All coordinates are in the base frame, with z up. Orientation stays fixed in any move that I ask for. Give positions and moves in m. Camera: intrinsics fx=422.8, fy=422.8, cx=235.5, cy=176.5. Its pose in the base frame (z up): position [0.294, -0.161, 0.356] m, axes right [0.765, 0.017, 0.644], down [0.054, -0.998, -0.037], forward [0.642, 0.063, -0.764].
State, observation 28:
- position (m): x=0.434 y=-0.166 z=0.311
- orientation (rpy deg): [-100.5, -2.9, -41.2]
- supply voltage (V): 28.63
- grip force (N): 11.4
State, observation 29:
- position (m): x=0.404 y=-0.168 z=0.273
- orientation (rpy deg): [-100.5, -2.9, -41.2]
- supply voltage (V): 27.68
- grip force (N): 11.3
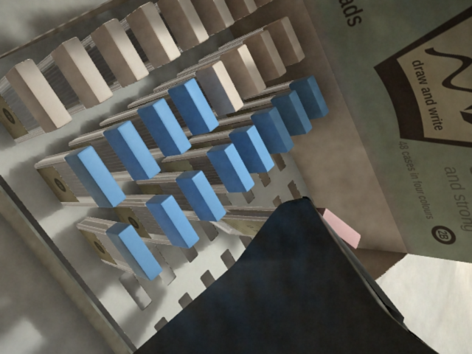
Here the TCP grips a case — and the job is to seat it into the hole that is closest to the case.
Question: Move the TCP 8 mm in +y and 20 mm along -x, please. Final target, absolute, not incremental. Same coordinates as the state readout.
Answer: x=0.384 y=-0.160 z=0.273
